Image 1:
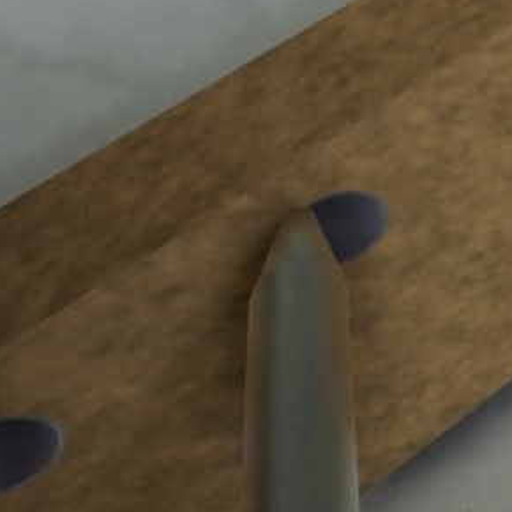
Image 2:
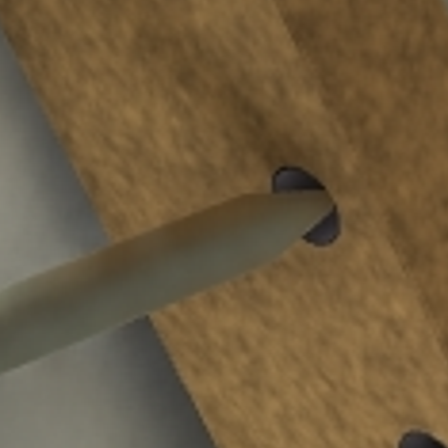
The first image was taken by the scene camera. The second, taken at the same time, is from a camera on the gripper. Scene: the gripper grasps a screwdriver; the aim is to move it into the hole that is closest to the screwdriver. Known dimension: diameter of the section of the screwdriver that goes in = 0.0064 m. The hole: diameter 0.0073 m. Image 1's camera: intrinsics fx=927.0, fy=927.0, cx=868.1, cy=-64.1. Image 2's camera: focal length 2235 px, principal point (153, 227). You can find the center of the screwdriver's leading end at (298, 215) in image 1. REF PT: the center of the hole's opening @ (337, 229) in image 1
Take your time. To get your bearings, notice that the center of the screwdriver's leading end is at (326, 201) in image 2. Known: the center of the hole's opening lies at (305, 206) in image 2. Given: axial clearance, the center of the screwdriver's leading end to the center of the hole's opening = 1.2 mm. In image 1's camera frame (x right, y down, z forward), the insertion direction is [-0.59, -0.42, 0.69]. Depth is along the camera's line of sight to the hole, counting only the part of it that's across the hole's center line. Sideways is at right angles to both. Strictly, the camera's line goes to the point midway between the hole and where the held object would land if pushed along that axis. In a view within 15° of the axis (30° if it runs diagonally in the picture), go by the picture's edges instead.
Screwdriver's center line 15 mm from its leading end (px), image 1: (300, 377)
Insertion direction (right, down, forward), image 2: [0.70, -0.48, 0.53]
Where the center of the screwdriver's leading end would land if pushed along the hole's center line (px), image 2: (335, 194)
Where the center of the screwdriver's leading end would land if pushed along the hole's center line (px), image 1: (296, 206)
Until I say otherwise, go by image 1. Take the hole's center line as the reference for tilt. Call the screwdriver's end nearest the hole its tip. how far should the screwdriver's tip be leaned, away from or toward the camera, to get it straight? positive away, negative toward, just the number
+7°
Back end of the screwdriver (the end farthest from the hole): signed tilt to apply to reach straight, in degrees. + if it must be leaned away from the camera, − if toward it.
-7°
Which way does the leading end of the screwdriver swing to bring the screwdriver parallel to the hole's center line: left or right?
Left
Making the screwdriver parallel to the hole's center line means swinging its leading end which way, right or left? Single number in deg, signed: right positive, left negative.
-9
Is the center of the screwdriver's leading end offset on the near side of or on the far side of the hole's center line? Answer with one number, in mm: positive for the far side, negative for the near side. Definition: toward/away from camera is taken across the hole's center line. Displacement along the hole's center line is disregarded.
-4.0
